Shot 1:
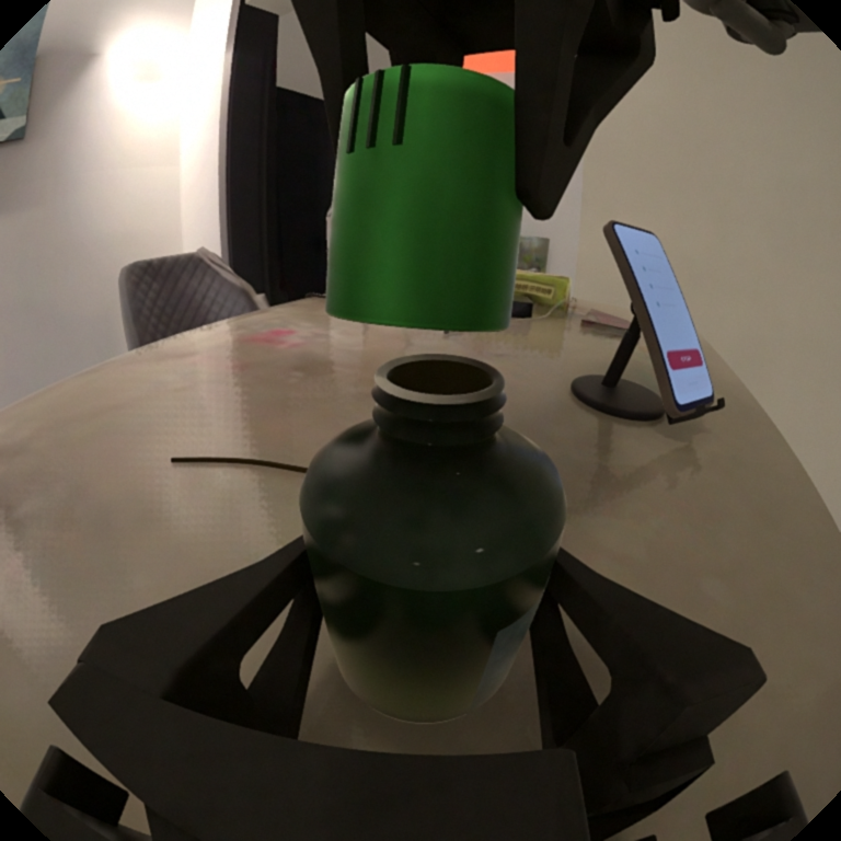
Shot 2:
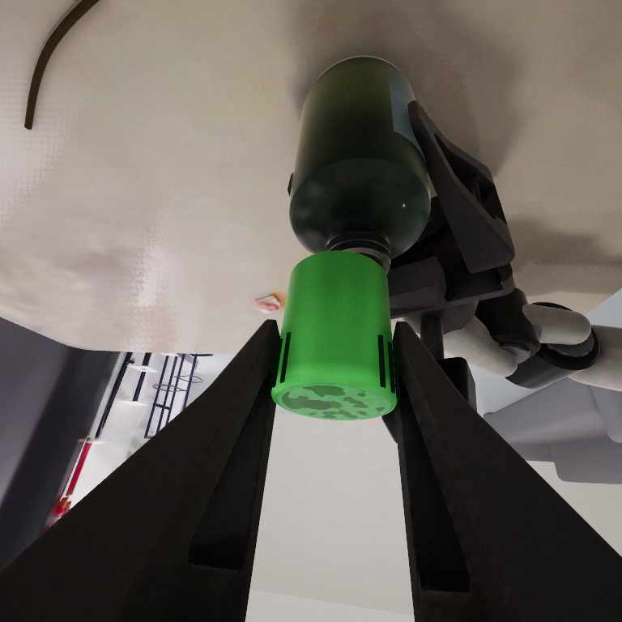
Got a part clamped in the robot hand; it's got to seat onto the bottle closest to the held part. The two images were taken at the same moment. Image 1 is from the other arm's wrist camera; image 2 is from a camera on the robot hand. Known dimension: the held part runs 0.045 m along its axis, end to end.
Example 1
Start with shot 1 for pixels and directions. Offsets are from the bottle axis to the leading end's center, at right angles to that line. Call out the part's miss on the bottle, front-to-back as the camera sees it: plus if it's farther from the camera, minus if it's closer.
+6.6 mm
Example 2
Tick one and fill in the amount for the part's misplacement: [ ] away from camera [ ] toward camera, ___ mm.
Away from camera, 6.6 mm
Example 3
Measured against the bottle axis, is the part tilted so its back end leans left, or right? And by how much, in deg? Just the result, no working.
3° right
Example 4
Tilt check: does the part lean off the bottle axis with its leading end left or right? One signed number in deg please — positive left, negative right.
3
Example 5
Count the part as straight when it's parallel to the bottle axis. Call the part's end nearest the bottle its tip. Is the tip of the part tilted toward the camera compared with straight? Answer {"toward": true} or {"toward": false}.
{"toward": true}
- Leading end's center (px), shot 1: [417, 316]
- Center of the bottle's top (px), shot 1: [440, 371]
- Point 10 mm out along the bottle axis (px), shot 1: [442, 320]
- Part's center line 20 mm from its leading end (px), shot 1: [426, 218]
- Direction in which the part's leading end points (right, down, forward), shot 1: [-0.09, 0.93, 0.37]
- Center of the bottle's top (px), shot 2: [357, 270]
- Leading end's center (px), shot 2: [337, 285]
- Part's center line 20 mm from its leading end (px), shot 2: [335, 330]
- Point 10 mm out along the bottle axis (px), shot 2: [357, 291]
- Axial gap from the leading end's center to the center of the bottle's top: 9.2 mm
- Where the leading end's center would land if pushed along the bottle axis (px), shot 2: [338, 265]
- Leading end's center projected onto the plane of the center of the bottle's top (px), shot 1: [416, 360]
